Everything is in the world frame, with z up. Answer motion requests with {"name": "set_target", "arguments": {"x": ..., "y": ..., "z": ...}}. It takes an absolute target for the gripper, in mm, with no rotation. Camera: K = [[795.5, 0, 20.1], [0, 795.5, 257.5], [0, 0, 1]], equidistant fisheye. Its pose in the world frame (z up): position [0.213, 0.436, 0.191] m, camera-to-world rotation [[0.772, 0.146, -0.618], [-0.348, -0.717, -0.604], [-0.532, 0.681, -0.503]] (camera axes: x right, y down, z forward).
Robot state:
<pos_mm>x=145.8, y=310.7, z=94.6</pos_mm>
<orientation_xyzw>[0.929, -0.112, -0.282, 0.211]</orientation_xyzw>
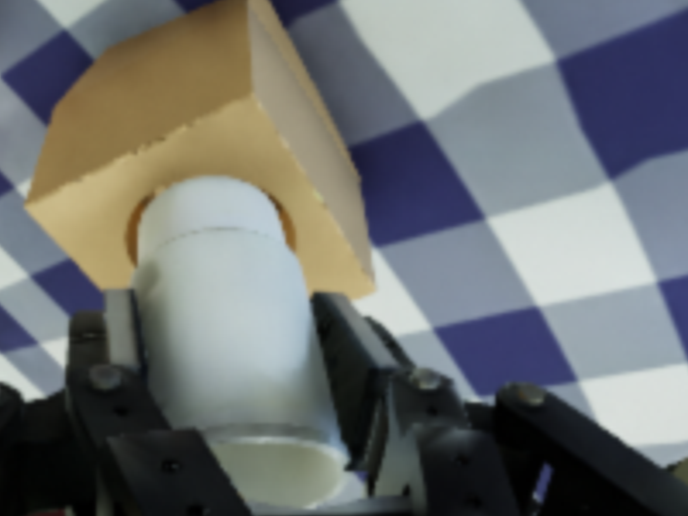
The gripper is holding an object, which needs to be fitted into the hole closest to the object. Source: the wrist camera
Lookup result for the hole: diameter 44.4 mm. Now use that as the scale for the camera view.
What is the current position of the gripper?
x=145.8, y=310.7, z=94.6
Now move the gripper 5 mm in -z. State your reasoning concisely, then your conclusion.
Now at x=145.8, y=310.7, z=94.6
Move by x=0.0, y=0.0, z=-5.0
x: 145.8 + 0.0 = 145.8
y: 310.7 + 0.0 = 310.7
z: 94.6 - 5.0 = 89.6
So: {"name": "set_target", "arguments": {"x": 145.8, "y": 310.7, "z": 89.6}}
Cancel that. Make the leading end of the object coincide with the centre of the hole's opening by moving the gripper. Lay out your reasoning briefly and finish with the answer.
Now at x=145.8, y=310.7, z=94.6
Move by x=-4.6, y=-15.0, z=-5.2
x: 145.8 - 4.6 = 141.2
y: 310.7 - 15.0 = 295.7
z: 94.6 - 5.2 = 89.4
So: {"name": "set_target", "arguments": {"x": 141.2, "y": 295.7, "z": 89.4}}
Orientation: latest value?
[0.929, -0.112, -0.282, 0.211]
